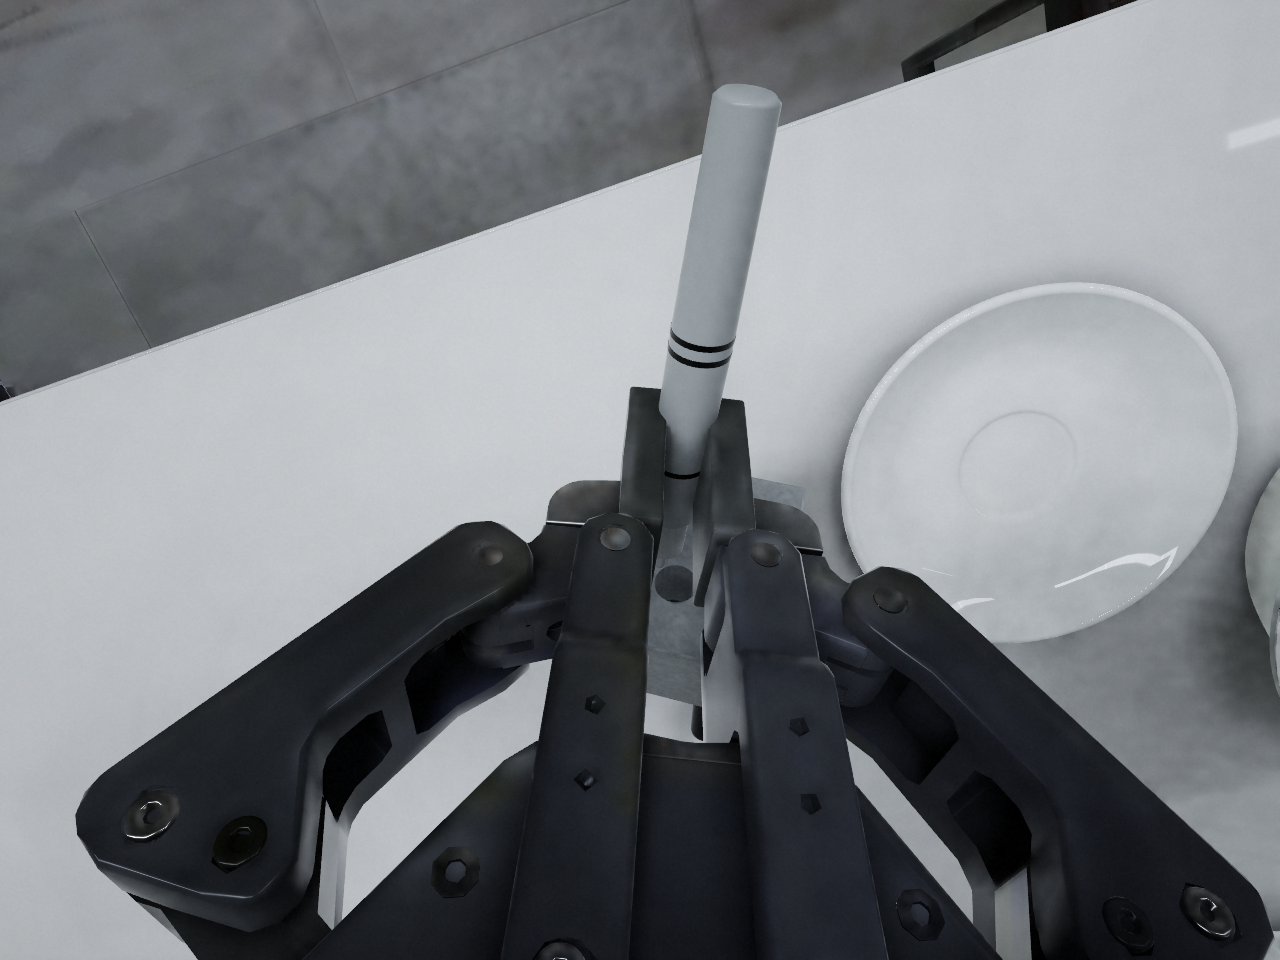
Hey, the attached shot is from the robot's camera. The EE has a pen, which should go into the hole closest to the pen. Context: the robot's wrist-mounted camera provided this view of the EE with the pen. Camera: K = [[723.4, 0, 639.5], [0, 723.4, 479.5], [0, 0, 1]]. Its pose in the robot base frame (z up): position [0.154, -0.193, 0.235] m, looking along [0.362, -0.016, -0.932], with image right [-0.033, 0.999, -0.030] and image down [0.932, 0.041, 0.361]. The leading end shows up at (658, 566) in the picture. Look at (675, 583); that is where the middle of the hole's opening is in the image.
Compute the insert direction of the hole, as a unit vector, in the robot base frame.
[0.86, 0.00, -0.51]

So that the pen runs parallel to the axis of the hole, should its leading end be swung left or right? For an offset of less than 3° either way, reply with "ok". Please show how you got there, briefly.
Leading end at (658, 566)
50 mm back along its center line: (689, 390)
If it were straight, that would be at (667, 420)
The difference has a component of 18.5 px right
At about 5.43 px/mm, that's 18.5 / 5.43 = 3.4 mm
Its tail end leans asin(3.4 / 50) = 4° that way, so its leading end points left
So: right

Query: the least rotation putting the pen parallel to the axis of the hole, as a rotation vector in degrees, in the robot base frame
[2, 10, 4]

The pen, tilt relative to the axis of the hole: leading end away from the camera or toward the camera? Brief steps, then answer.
Leading end at (658, 566)
50 mm back along its center line: (689, 390)
If it were straight, that would be at (667, 420)
The difference has a component of 35.4 px away from the camera
At about 3.91 px/mm, that's 35.4 / 3.91 = 9.1 mm
Its tail end leans asin(9.1 / 50) = 10° that way, so its leading end points toward the camera
So: toward

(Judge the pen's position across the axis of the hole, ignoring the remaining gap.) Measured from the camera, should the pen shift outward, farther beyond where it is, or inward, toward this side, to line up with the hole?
Inward

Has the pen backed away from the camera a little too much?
Yes

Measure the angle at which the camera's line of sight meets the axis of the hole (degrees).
30°

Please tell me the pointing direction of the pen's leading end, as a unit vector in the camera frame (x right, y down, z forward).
[-0.10, 0.74, 0.66]

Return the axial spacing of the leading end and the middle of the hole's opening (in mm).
6.2 mm

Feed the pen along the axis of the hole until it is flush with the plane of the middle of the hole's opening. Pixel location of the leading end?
(657, 579)

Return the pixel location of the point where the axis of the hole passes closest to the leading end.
(677, 570)
